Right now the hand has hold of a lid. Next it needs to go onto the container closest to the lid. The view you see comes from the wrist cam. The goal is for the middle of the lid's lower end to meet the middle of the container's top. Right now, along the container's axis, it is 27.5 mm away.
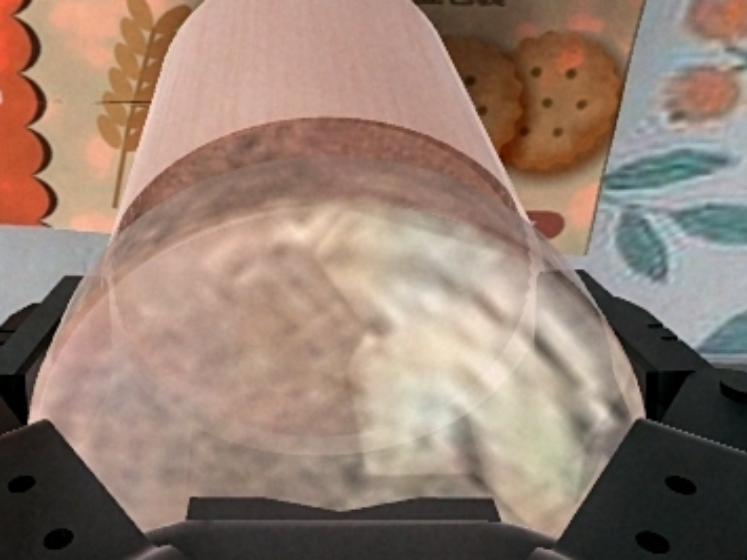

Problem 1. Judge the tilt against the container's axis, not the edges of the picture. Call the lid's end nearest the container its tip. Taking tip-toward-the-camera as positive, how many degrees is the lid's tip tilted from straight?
-9 degrees

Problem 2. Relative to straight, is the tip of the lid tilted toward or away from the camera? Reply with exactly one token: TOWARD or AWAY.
AWAY

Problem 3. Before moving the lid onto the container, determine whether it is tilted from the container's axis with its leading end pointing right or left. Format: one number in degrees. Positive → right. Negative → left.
0

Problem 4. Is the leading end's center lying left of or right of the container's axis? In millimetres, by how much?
0 mm

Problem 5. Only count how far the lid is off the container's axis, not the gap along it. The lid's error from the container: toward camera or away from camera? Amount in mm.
Toward camera, 4 mm.

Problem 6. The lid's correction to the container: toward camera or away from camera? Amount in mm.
Away from camera, 4 mm.
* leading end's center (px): x=327, y=411
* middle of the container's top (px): x=320, y=297
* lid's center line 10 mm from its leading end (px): x=331, y=466
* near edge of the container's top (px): x=306, y=117
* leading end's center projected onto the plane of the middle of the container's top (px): x=317, y=279
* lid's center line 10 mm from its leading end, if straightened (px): x=332, y=474
